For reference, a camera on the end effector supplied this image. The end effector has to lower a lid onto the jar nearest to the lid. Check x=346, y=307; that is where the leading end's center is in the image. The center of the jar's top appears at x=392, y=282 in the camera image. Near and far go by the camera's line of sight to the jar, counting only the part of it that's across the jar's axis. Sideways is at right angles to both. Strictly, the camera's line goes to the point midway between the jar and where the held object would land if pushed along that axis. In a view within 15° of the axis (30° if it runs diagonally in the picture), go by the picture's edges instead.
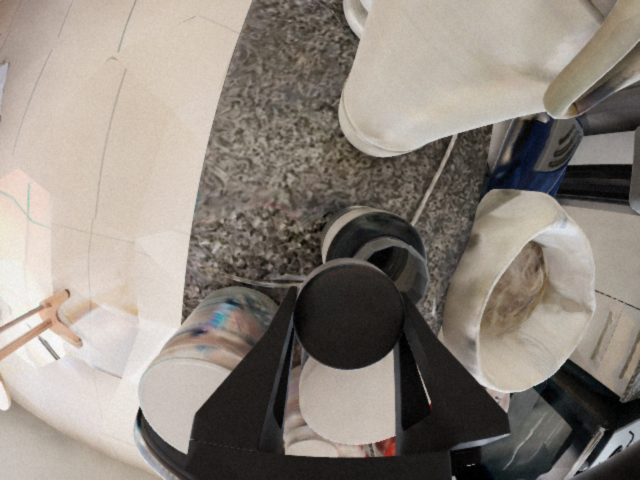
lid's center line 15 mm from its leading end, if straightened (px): x=351, y=320
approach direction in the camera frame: [-0.04, -0.17, 0.98]
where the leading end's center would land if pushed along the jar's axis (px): x=343, y=298
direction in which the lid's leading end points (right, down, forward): [0.00, -0.07, 1.00]

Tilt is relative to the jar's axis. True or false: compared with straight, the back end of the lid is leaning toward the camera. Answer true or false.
true
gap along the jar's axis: 11.9 mm
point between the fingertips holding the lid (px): x=347, y=296
